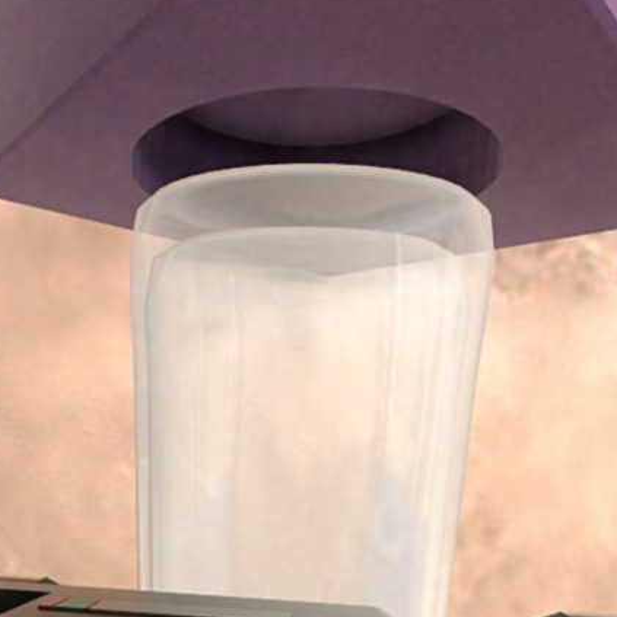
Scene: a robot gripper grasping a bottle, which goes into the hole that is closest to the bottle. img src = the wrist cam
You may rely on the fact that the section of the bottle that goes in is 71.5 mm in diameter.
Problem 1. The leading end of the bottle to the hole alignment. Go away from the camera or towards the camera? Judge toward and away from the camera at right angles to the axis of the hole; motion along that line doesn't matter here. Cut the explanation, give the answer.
Away
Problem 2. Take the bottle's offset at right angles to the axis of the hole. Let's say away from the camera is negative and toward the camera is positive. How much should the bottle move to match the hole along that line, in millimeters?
-4 mm
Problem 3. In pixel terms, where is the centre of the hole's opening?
(309, 183)
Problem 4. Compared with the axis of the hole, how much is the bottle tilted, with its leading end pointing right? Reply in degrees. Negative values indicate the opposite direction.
0.6
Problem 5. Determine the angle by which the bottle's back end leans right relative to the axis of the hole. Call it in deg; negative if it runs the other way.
-0.6
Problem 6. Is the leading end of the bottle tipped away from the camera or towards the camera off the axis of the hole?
Towards
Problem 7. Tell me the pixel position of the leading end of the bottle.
(309, 211)
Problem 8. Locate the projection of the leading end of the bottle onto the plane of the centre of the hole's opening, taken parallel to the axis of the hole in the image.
(310, 176)
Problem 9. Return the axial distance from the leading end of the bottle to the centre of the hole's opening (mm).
7
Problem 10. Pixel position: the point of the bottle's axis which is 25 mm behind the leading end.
(302, 337)
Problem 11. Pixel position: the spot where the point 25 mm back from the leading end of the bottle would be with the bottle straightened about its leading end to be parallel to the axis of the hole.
(303, 337)
